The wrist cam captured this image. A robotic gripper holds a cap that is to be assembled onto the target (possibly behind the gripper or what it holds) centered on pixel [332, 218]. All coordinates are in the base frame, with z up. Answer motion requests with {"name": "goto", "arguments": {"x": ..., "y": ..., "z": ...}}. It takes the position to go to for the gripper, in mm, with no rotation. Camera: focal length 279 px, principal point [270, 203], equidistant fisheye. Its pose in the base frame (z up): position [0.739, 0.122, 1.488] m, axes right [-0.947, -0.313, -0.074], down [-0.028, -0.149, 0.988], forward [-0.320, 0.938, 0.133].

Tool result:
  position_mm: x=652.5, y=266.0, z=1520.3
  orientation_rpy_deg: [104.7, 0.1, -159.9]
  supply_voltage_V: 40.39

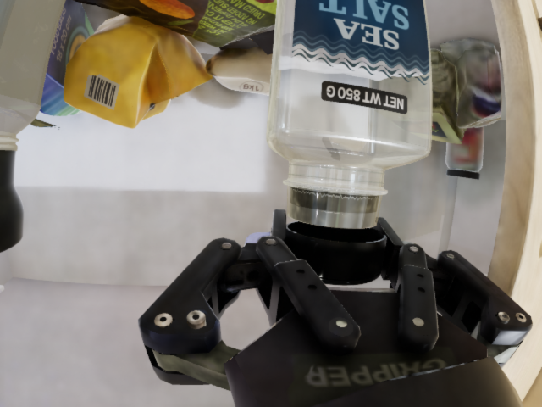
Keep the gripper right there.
{"name": "goto", "arguments": {"x": 652.5, "y": 266.0, "z": 1520.3}}
